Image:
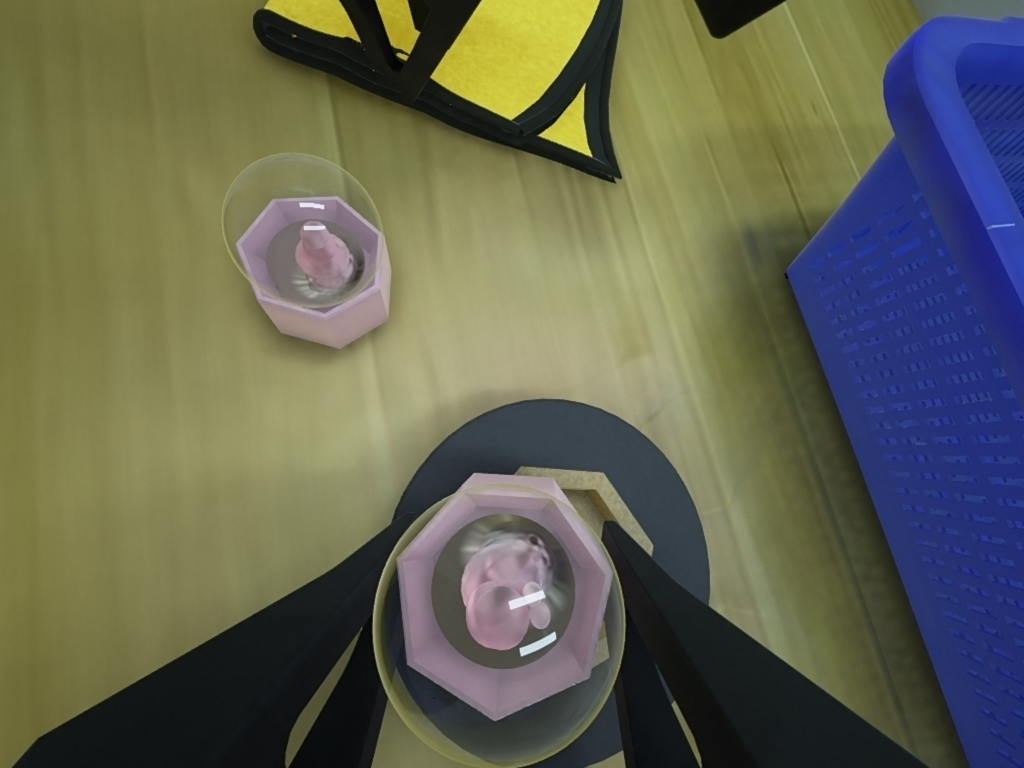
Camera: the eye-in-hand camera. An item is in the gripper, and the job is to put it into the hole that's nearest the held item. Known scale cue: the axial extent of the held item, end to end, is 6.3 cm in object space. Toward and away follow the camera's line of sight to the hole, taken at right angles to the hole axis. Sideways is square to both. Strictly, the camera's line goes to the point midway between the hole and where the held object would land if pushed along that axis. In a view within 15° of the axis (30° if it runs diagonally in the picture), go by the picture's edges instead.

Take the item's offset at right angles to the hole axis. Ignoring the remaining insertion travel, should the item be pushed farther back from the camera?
Yes.

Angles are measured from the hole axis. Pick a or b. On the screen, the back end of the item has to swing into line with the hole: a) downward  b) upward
b

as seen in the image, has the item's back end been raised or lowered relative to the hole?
it's been lowered.

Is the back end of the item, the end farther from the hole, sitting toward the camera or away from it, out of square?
Toward the camera
